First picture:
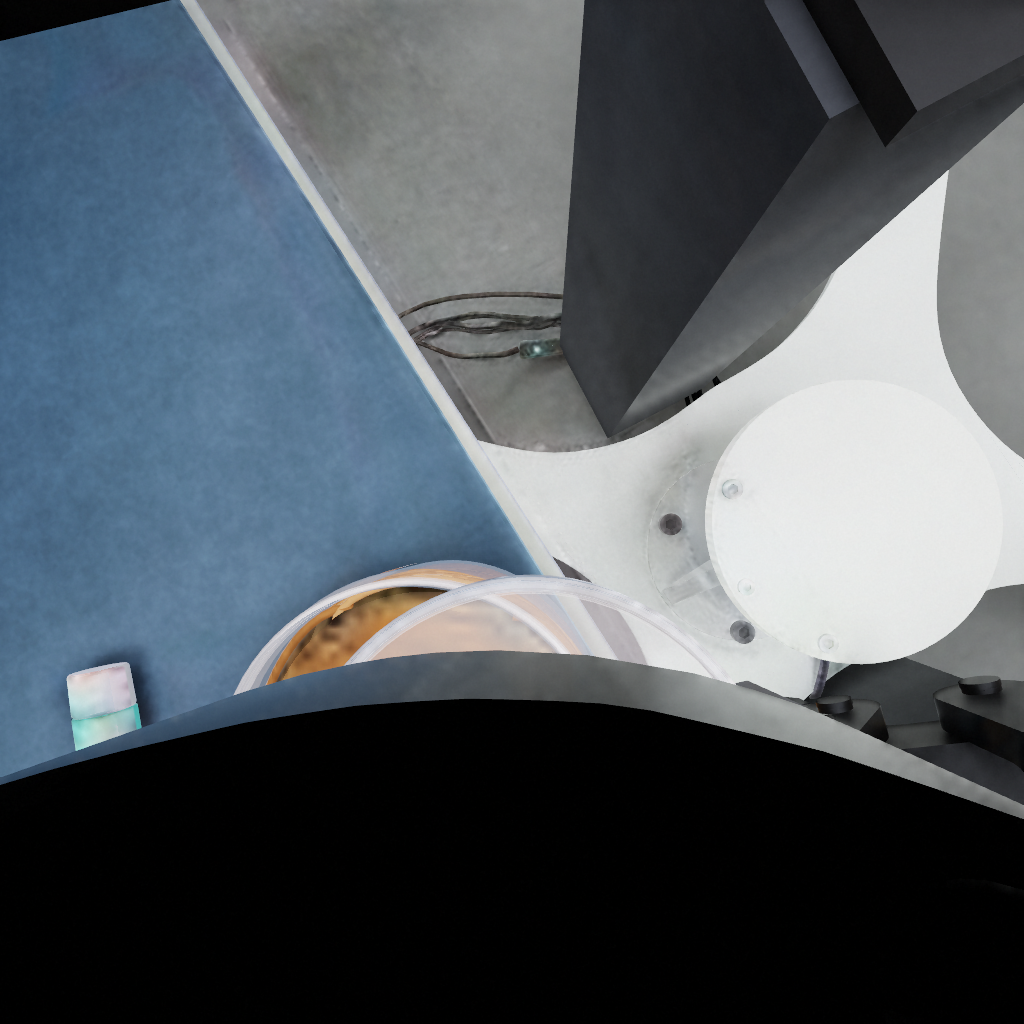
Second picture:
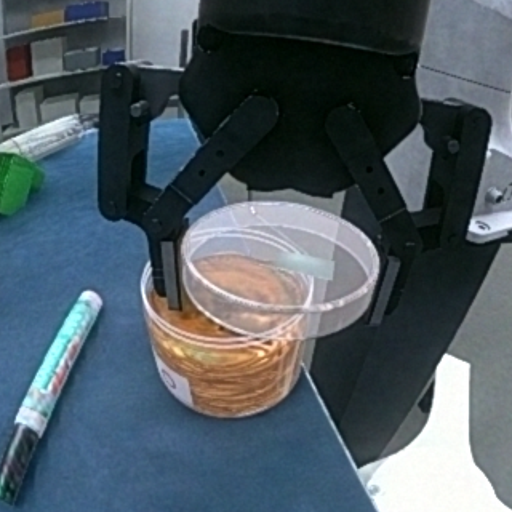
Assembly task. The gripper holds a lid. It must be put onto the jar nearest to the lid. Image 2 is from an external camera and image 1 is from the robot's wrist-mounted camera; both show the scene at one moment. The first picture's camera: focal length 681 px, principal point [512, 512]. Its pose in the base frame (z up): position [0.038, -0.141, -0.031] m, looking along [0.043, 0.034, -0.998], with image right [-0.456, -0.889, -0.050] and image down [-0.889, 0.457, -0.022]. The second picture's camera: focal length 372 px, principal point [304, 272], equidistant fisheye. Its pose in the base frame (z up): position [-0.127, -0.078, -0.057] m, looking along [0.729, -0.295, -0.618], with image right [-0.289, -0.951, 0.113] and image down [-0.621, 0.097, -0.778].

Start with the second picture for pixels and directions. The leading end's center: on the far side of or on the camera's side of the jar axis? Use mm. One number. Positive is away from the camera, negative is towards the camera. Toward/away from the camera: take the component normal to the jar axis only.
-6
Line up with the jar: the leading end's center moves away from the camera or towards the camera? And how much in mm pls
Away, 6 mm
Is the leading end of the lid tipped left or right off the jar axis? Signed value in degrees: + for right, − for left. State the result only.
-1.5
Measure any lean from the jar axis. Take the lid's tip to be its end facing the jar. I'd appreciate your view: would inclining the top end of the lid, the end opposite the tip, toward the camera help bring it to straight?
Yes
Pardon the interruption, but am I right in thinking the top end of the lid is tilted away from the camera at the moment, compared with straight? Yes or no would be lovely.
Yes
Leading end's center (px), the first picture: [532, 799]
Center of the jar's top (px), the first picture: [411, 781]
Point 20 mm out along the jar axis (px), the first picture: [388, 826]
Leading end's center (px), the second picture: [278, 271]
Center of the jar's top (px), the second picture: [227, 273]
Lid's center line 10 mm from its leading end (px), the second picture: [280, 252]
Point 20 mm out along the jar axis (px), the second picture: [226, 237]
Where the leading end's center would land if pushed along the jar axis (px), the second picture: [277, 284]
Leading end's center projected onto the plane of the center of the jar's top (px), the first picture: [533, 784]
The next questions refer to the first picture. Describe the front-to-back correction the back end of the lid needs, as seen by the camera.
Leaning away from the camera
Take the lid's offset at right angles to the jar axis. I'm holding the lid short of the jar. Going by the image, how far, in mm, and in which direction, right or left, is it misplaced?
23 mm, right
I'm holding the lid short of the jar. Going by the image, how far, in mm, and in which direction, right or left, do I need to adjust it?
23 mm, left
